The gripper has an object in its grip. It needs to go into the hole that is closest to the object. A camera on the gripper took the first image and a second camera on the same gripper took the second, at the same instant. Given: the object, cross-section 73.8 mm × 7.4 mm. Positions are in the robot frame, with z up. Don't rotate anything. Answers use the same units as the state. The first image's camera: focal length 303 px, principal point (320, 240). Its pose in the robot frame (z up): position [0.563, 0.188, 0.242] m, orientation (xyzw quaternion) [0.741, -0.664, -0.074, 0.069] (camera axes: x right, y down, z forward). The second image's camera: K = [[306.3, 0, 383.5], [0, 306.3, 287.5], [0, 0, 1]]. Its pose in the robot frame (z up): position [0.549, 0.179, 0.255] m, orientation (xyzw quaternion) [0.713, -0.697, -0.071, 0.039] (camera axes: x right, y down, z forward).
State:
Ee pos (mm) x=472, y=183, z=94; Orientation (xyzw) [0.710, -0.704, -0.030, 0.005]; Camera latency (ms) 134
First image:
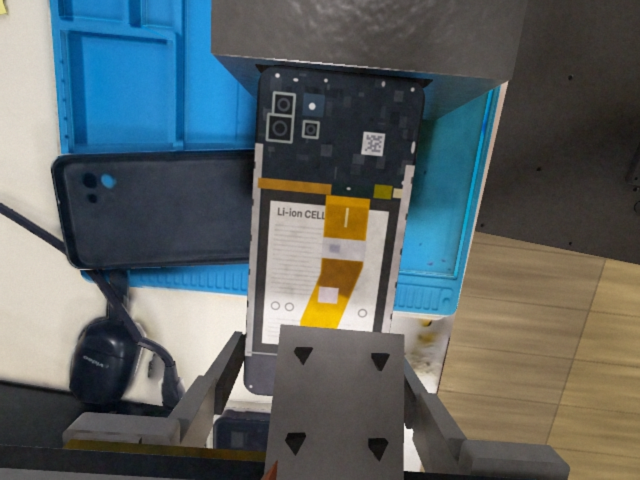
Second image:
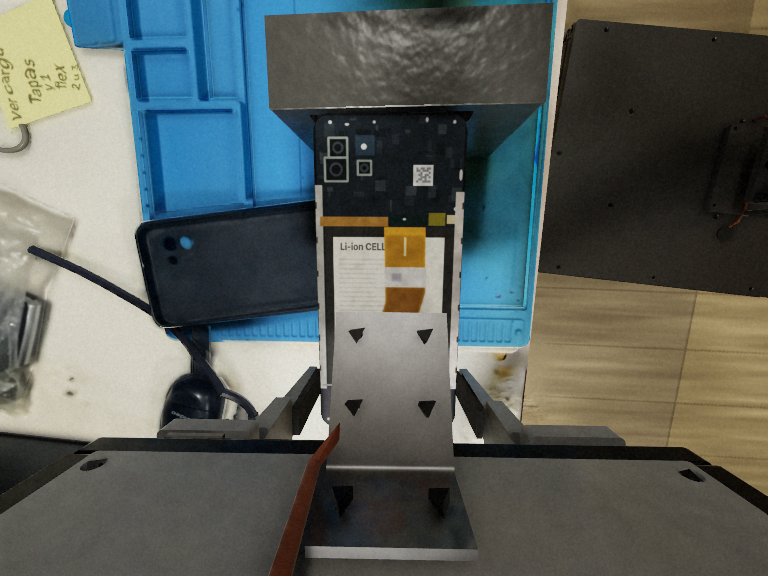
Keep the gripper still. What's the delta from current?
x=0, y=0, z=0
